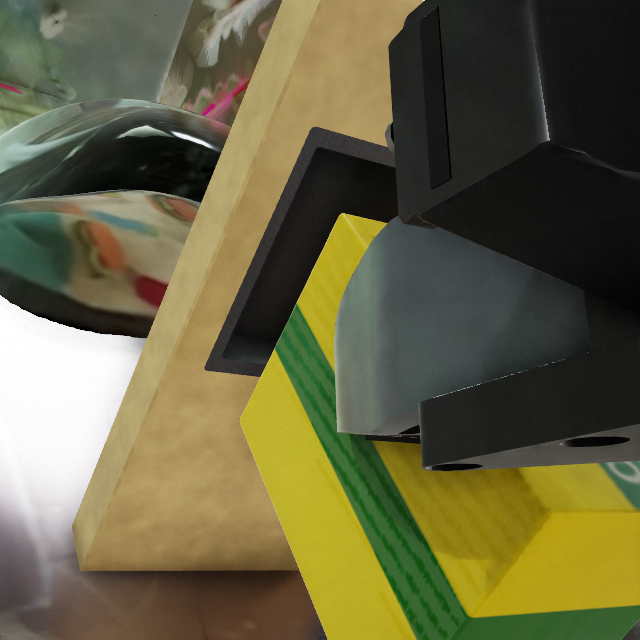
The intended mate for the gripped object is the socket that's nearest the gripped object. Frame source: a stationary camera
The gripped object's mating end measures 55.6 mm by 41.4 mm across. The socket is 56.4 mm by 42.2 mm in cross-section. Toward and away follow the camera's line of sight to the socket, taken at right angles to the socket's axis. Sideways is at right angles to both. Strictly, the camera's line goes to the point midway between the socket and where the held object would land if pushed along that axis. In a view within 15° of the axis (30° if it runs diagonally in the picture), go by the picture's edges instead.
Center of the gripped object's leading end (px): (365, 333)
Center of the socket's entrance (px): (346, 274)
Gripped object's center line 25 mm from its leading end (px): (414, 410)
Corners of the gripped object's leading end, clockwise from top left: (339, 210), (496, 244), (386, 430), (237, 421)
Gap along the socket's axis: 16.6 mm
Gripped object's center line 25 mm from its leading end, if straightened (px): (412, 409)
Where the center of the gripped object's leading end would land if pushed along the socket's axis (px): (338, 290)
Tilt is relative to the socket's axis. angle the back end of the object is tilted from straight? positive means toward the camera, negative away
-2°
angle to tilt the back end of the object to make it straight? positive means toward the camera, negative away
+2°
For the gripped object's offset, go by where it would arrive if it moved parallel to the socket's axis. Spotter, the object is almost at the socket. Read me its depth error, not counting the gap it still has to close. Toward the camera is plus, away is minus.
-3.0 mm
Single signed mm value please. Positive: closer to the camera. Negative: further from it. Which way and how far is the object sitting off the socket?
-3.0
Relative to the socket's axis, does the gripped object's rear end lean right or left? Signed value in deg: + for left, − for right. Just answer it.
0
